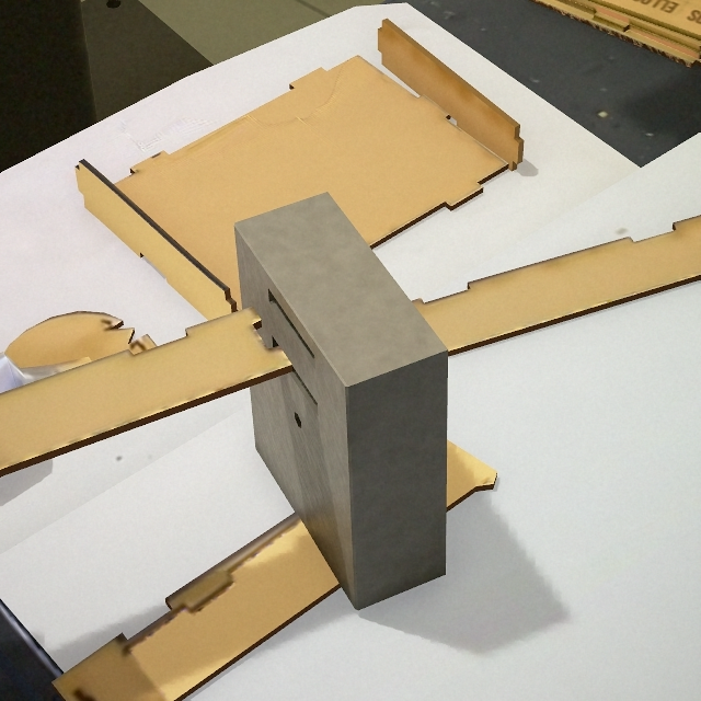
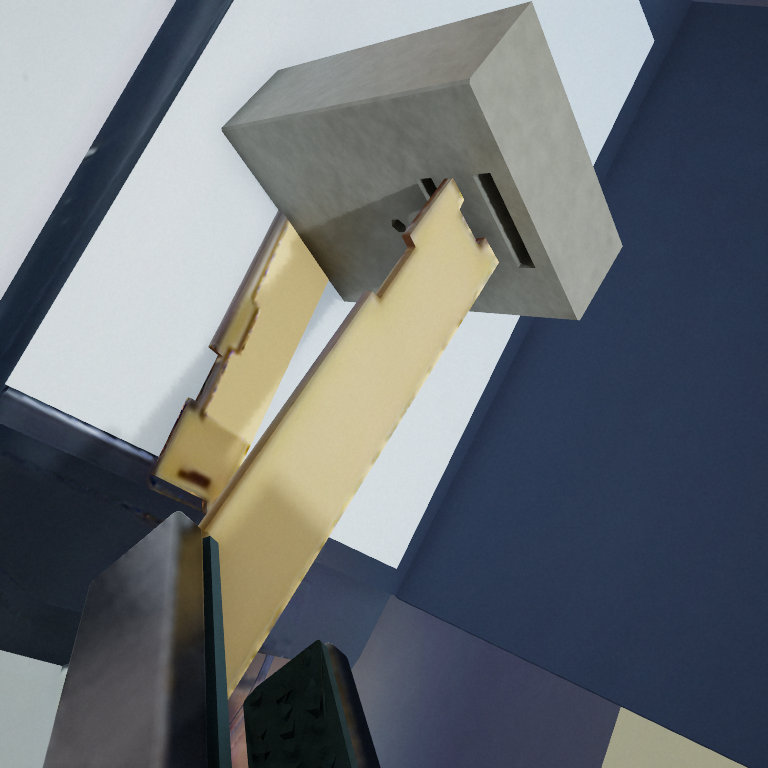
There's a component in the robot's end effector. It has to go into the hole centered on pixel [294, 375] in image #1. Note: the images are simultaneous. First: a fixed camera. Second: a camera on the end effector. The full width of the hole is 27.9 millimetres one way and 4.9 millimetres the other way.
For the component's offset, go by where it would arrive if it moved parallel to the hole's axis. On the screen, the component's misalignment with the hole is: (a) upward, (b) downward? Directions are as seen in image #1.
(a) upward

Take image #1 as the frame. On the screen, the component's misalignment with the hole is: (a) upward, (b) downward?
(a) upward

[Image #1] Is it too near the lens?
Yes

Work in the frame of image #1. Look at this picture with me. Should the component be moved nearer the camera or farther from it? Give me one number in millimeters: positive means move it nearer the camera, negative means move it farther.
-5.9 mm
